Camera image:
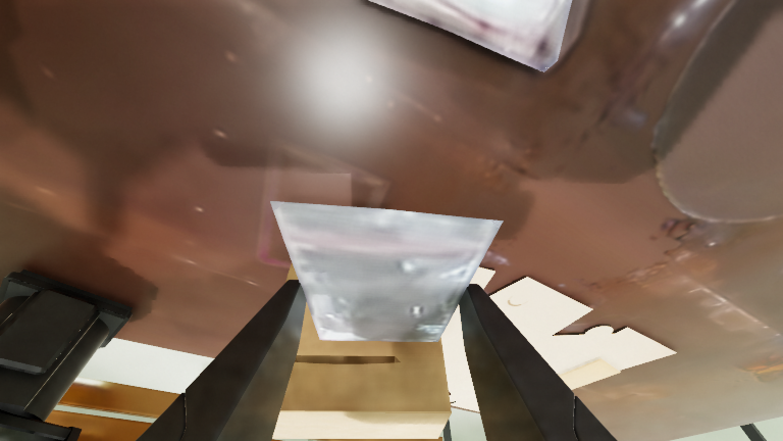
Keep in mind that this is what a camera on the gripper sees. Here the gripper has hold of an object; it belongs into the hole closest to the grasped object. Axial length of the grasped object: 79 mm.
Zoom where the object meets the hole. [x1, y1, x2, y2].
[300, 110, 580, 390]
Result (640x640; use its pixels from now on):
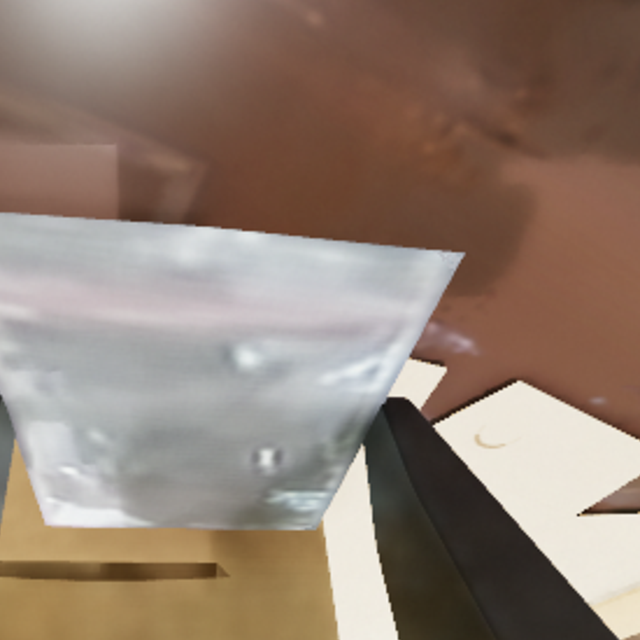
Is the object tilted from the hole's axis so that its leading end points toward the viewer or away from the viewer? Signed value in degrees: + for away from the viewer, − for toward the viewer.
7.2
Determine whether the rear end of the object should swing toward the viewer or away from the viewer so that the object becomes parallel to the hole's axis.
Away
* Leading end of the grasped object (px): (182, 526)
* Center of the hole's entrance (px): (100, 571)
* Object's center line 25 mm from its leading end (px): (183, 467)
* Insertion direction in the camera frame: [-0.04, 0.75, 0.66]
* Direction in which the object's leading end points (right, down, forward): [-0.04, 0.66, 0.75]
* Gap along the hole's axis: 16.7 mm
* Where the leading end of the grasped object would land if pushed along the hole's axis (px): (181, 568)
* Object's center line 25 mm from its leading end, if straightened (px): (183, 447)
